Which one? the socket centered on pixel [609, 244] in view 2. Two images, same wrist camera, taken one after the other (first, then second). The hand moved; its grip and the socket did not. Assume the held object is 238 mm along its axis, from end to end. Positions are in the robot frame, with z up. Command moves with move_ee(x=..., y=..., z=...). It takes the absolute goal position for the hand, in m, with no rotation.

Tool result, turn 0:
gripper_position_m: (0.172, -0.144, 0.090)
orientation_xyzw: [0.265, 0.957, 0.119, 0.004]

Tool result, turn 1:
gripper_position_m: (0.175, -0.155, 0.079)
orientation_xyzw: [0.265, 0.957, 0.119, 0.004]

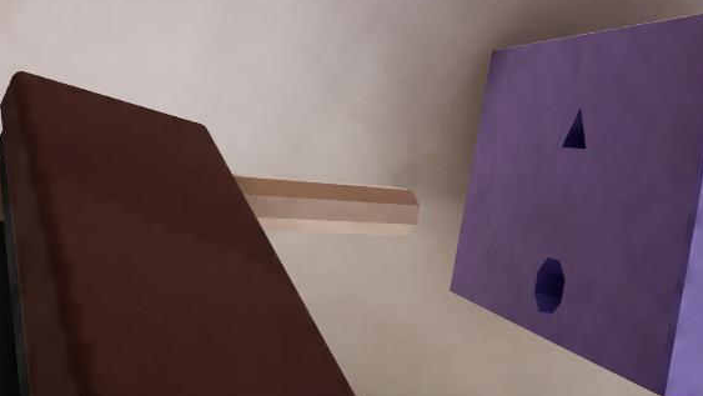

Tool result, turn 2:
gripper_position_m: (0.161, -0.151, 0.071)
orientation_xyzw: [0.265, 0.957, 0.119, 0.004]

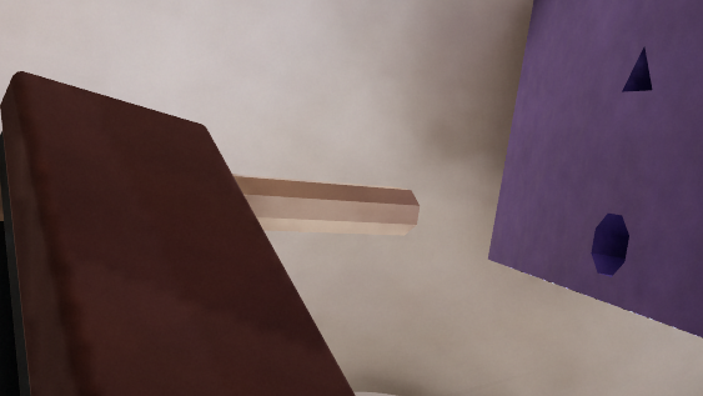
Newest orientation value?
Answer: [0.265, 0.957, 0.119, 0.004]

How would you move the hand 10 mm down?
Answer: move_ee(x=0.161, y=-0.151, z=0.061)

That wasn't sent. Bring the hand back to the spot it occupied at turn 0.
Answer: move_ee(x=0.172, y=-0.144, z=0.090)
